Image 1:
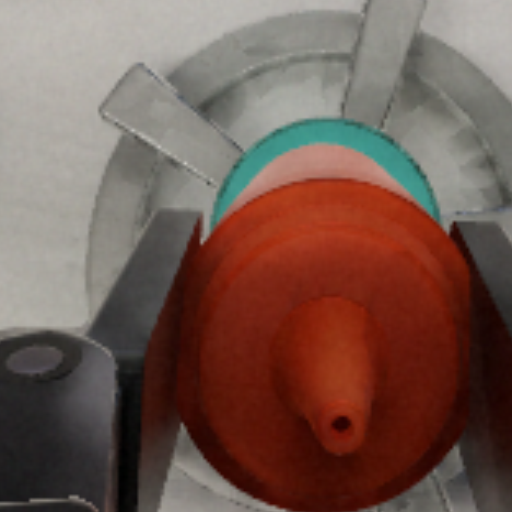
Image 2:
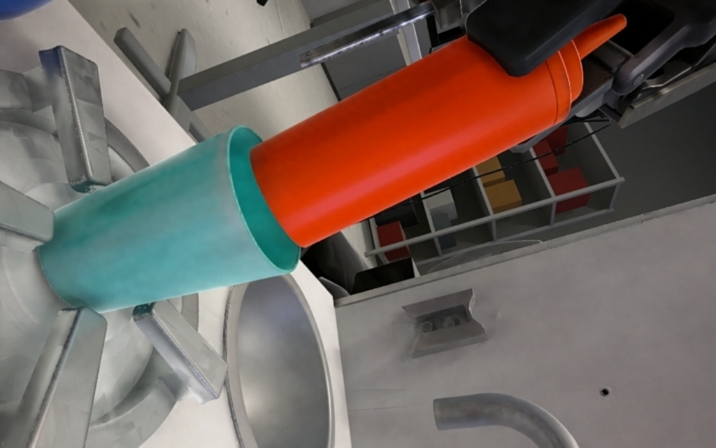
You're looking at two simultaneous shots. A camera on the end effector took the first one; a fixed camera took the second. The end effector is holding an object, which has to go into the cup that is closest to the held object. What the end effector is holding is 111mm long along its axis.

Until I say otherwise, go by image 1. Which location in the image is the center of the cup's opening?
x=326, y=235
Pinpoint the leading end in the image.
x=322, y=232
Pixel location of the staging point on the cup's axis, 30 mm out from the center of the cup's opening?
x=325, y=230
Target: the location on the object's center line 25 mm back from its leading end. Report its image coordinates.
x=323, y=253
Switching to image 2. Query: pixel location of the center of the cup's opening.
x=268, y=199
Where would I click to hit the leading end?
x=279, y=198
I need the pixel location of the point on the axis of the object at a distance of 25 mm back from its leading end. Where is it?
x=351, y=161
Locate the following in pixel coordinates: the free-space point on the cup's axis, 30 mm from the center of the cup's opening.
x=359, y=169
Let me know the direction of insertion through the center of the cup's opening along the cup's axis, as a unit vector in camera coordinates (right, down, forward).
[-0.94, 0.29, 0.17]
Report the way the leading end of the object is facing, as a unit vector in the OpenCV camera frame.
[-0.89, 0.44, 0.11]
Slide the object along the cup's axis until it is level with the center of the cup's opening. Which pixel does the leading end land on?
x=269, y=201
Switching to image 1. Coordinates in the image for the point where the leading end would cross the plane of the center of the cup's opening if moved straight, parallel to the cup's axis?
x=322, y=233
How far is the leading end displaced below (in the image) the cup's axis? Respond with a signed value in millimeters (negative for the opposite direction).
0
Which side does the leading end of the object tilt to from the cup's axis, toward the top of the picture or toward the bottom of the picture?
Up
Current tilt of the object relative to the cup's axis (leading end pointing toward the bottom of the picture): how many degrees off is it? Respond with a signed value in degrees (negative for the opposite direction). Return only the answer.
-10
